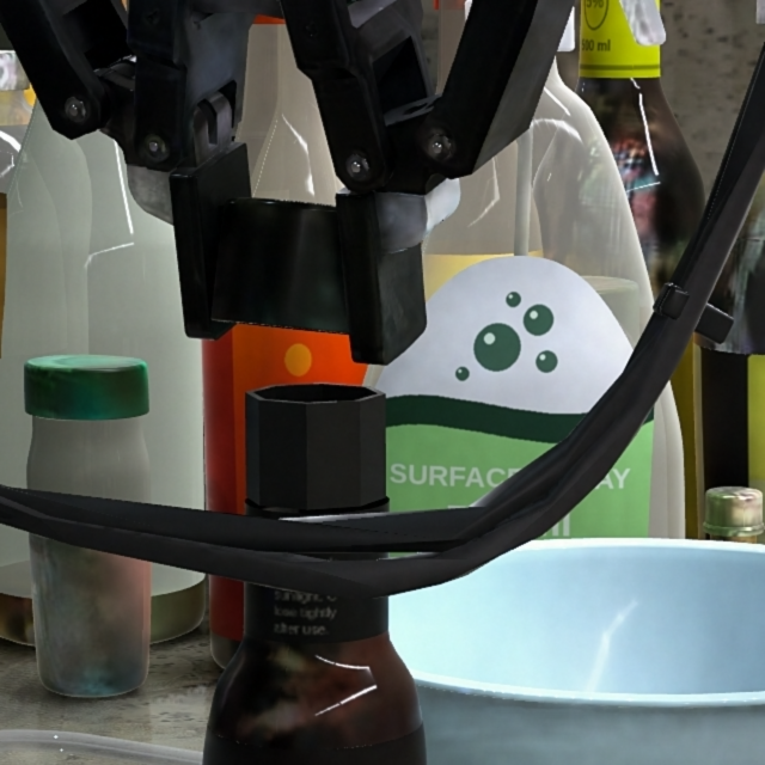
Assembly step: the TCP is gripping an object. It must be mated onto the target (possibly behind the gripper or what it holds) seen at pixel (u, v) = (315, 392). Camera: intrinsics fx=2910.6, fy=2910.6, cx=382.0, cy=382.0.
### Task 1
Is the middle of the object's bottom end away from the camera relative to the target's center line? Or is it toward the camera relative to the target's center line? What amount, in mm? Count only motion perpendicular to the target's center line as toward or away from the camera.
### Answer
Away, 5.5 mm
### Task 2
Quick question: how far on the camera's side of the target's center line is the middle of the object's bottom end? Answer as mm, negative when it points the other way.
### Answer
-5.5
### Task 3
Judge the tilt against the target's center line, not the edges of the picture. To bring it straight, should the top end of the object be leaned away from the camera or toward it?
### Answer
Lean it 7 degrees toward the camera.
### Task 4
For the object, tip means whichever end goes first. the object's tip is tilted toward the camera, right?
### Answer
yes
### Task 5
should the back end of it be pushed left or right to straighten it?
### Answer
left
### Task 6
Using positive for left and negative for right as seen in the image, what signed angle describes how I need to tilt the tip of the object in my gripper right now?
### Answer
-7°
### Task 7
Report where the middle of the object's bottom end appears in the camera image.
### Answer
[292, 329]
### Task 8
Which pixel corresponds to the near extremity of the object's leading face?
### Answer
[293, 329]
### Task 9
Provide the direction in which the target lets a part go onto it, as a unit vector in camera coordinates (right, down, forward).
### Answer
[0.00, 0.99, 0.15]
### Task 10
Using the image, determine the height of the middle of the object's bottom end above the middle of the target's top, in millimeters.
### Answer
12.5 mm
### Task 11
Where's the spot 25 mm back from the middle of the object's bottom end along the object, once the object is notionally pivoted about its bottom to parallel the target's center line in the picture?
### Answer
[291, 208]
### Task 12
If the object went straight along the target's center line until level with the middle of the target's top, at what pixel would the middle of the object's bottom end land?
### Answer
[293, 389]
